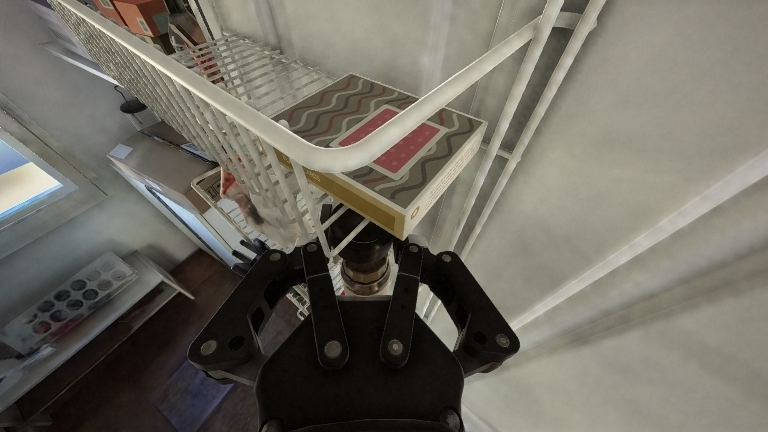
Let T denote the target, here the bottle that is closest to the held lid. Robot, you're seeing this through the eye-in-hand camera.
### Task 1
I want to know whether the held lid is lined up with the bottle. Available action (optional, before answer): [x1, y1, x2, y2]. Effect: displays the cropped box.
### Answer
[300, 190, 410, 300]
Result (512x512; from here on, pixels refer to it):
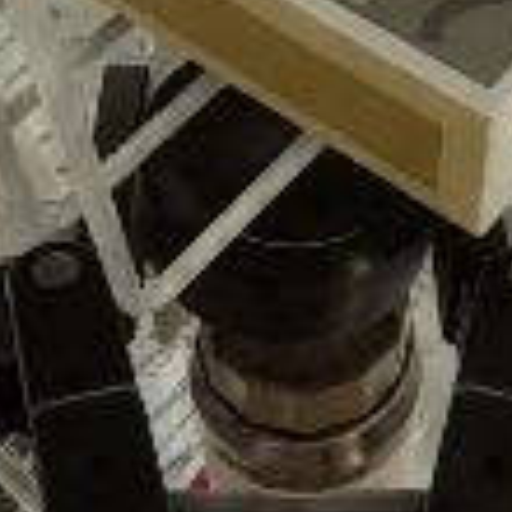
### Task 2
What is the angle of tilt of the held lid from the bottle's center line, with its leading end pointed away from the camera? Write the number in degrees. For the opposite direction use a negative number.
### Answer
0.8
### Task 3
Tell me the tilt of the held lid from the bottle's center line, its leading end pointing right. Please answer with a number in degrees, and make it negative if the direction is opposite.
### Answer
-4.5
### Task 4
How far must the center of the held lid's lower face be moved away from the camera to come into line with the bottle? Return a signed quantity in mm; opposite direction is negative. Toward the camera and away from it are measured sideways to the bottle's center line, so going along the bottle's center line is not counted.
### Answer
5
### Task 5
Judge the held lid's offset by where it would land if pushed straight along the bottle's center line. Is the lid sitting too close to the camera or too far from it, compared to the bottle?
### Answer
Too close
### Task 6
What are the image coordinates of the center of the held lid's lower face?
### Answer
[287, 215]
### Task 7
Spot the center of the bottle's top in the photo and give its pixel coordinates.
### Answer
[302, 295]
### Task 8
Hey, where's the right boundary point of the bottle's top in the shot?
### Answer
[410, 285]
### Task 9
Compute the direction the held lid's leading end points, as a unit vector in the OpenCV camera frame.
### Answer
[-0.10, 0.61, 0.78]
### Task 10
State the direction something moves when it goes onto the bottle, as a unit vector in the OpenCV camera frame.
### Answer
[-0.02, 0.62, 0.79]
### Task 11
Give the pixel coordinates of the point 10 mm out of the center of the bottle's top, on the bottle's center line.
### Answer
[299, 265]
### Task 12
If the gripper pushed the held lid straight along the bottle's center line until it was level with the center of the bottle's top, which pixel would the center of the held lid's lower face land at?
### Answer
[295, 320]
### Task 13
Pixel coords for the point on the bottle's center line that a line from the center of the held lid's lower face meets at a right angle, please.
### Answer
[294, 188]
